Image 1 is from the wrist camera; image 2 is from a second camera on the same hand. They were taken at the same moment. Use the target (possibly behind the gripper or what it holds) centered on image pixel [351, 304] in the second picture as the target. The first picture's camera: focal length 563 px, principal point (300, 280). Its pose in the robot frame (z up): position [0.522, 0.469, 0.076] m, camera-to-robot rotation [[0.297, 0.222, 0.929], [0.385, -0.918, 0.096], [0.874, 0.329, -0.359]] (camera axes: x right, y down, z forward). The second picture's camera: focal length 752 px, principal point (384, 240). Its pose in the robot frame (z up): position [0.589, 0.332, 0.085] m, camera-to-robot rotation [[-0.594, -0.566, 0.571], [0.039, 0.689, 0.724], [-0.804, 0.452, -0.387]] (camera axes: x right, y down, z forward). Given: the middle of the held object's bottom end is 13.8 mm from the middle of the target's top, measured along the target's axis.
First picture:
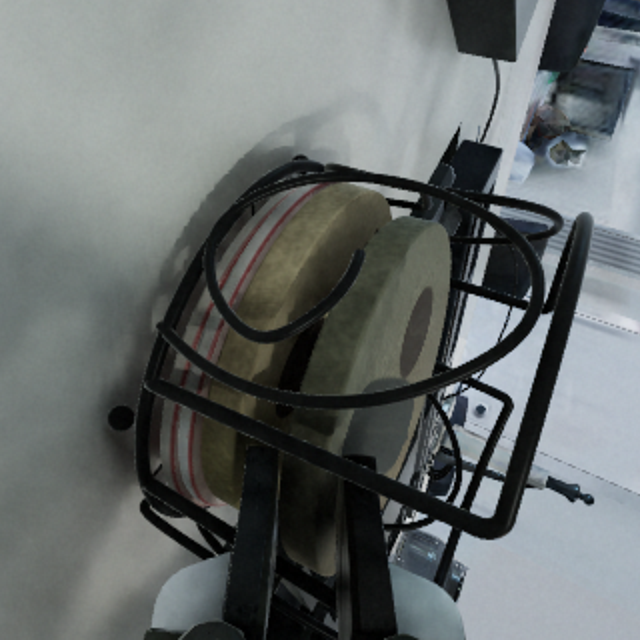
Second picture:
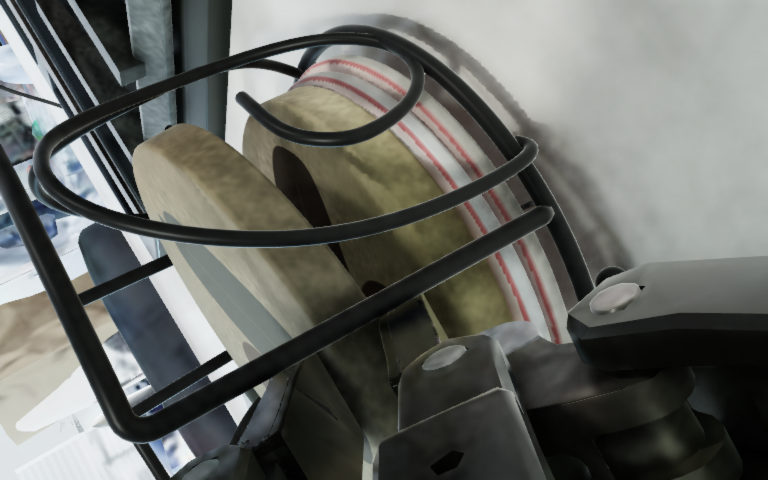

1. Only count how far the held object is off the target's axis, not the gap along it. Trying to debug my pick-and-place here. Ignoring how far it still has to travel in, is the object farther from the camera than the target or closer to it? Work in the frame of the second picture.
Closer

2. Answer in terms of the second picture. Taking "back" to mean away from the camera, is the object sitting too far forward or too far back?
too far forward

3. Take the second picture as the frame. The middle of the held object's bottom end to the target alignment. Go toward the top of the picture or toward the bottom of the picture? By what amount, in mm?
Down, 2.4 mm

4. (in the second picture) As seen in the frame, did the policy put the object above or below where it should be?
Above

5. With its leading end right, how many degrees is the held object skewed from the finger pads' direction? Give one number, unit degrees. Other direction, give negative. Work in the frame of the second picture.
62.7

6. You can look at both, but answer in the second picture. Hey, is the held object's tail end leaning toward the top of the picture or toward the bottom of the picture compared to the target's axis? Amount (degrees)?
Down, 5.3 deg

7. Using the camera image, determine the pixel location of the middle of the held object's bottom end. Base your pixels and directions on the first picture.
(365, 385)

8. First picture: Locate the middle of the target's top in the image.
(327, 353)

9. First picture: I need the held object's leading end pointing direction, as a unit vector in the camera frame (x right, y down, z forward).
[-0.88, -0.25, 0.41]

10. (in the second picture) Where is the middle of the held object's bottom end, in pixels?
(299, 323)

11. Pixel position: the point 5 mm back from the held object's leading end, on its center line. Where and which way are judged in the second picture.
(280, 336)

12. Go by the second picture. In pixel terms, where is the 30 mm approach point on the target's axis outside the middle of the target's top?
(237, 372)

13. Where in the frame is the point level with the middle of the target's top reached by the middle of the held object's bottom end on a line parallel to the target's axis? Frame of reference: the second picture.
(350, 293)

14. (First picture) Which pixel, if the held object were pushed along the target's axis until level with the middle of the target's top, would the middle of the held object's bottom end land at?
(322, 366)

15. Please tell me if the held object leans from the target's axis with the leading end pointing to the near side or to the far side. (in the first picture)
Far side

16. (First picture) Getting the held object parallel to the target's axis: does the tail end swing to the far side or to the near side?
Far side
